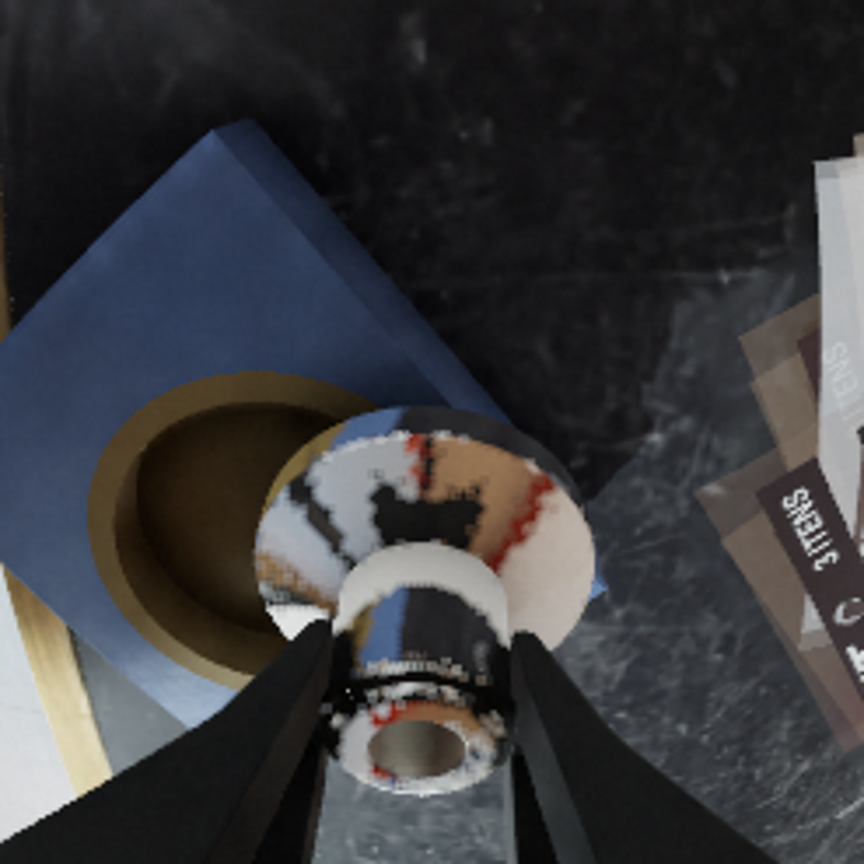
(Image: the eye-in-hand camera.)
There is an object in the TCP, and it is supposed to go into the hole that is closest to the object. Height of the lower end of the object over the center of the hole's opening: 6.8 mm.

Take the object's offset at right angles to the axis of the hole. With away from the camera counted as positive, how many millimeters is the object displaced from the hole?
-11 mm

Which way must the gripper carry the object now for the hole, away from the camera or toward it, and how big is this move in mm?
Away from the camera, 11 mm.

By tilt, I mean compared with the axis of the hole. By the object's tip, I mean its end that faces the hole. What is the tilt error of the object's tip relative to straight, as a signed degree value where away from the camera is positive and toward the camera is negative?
-5°

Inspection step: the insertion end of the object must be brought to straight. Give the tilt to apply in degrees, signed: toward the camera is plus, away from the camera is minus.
-5°

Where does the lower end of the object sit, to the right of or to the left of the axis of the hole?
Right
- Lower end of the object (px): [425, 550]
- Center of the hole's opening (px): [274, 557]
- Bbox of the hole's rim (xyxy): [114, 402, 443, 680]
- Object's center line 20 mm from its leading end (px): [421, 631]
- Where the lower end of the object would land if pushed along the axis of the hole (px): [424, 529]
